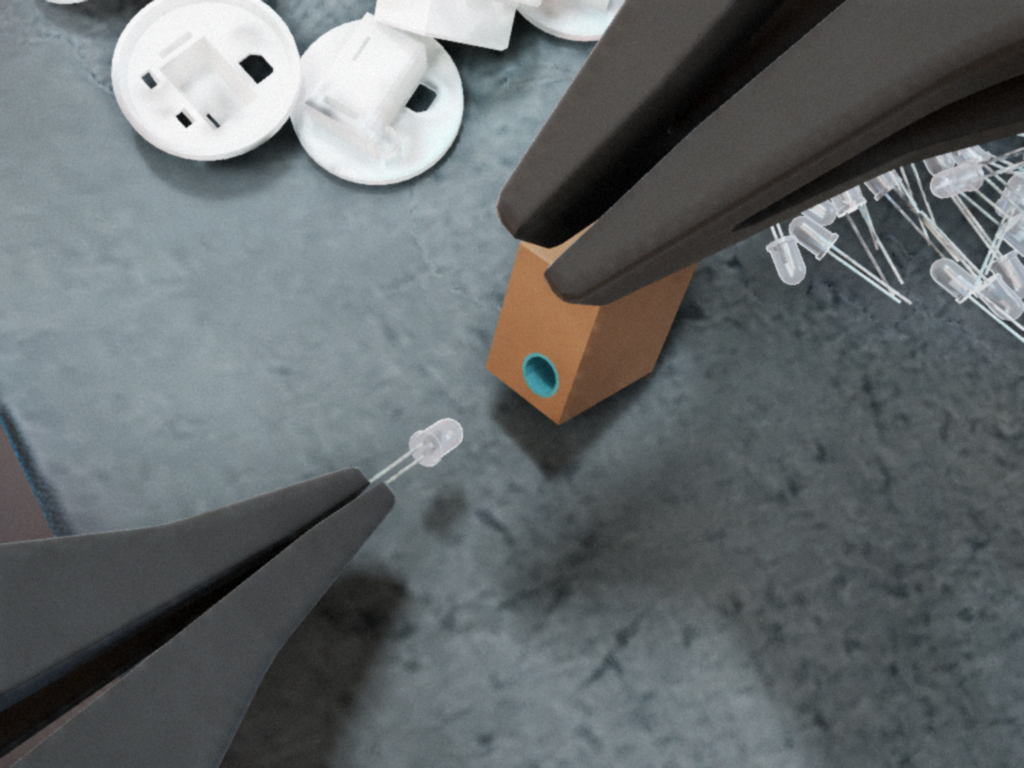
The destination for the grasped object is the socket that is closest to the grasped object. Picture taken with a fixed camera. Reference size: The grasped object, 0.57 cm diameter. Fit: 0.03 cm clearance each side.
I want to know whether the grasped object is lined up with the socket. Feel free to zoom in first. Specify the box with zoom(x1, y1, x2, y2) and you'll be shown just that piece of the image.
zoom(250, 260, 650, 660)
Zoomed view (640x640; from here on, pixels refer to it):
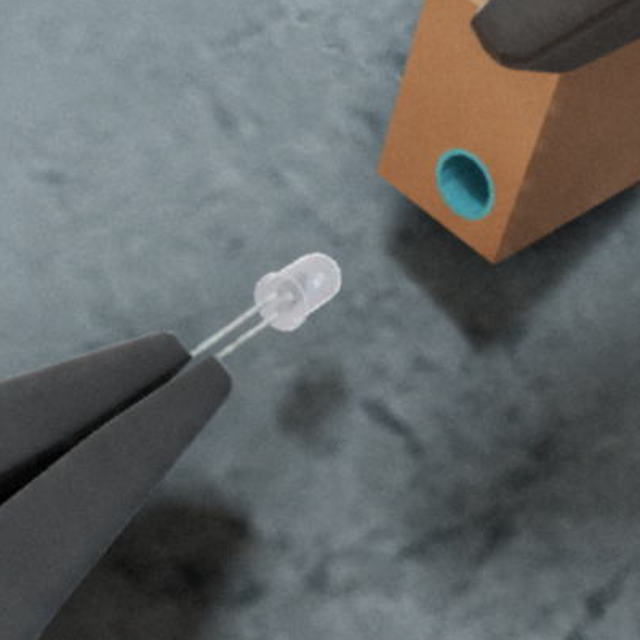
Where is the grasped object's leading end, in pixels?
[330, 268]
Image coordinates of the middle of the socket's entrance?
[464, 184]
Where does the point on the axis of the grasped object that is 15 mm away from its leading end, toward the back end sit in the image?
[235, 332]
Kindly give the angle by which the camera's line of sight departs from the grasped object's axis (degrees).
43
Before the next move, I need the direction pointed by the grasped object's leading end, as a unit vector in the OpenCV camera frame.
[0.53, -0.35, 0.78]
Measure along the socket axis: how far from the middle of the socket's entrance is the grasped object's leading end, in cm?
1.2 cm
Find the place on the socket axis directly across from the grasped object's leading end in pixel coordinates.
[379, 228]
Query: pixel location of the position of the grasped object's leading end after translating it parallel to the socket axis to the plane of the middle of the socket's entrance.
[413, 225]
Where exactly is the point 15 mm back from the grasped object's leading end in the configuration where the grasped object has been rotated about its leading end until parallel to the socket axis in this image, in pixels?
[215, 328]
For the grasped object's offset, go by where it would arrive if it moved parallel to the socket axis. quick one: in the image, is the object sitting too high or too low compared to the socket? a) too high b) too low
b
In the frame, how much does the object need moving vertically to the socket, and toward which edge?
1 mm, toward the top edge
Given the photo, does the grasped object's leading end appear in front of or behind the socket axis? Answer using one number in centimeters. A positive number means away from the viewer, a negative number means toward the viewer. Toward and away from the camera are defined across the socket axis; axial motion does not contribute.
1.0
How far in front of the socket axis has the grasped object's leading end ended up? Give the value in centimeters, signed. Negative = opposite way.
-1.0
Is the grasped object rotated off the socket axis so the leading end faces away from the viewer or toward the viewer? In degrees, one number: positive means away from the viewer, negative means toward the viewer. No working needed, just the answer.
9
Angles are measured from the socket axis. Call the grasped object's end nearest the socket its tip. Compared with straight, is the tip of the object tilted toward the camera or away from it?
The tip is tilted 9° away from the camera.
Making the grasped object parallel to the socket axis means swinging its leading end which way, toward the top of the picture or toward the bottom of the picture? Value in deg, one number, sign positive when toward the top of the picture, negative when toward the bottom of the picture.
-4
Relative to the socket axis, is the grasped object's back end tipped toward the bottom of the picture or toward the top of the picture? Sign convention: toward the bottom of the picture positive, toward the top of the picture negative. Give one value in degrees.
4
